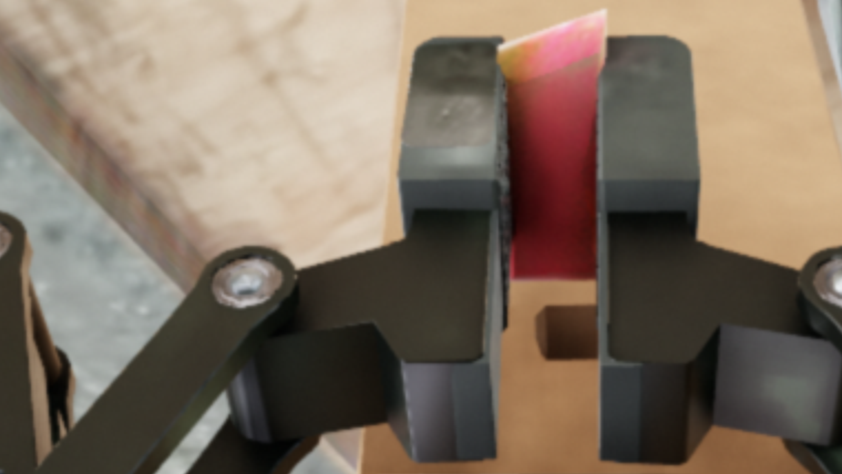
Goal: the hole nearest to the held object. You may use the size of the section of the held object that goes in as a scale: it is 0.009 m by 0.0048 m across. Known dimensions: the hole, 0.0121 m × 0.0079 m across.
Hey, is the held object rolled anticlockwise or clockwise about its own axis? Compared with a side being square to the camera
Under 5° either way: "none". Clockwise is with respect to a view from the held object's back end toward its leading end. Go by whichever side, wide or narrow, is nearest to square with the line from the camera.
none

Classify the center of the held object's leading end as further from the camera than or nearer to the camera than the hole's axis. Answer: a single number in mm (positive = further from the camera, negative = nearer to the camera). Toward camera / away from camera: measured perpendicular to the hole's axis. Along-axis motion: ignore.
-4.5

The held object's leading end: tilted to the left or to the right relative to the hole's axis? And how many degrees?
0.3° right

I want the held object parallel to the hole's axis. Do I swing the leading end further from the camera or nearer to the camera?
Further

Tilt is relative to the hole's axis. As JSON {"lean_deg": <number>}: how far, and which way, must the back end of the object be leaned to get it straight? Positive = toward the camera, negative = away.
{"lean_deg": 2.4}
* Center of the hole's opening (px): (596, 331)
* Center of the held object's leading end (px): (555, 274)
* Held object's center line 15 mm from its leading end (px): (552, 140)
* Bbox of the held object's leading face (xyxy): [507, 259, 602, 289]
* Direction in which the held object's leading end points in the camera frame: [0.03, 0.81, 0.59]
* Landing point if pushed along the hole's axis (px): (556, 364)
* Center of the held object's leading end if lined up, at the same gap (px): (596, 242)
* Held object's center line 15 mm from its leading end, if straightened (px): (553, 145)
